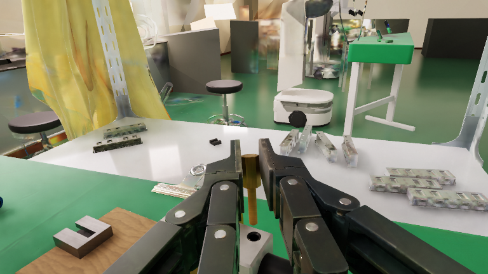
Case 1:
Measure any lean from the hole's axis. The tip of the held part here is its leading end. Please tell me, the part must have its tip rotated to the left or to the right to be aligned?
To the left.
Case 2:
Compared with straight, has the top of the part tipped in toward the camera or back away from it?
It has tipped 15.0 degrees back away from the camera.
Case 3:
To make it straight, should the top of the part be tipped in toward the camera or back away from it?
It should be tipped 15.0 degrees in toward the camera.
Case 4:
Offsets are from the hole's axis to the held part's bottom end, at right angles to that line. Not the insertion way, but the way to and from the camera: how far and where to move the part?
9.2 mm closer to the camera
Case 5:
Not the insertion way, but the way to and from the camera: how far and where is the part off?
9.2 mm too far from the camera
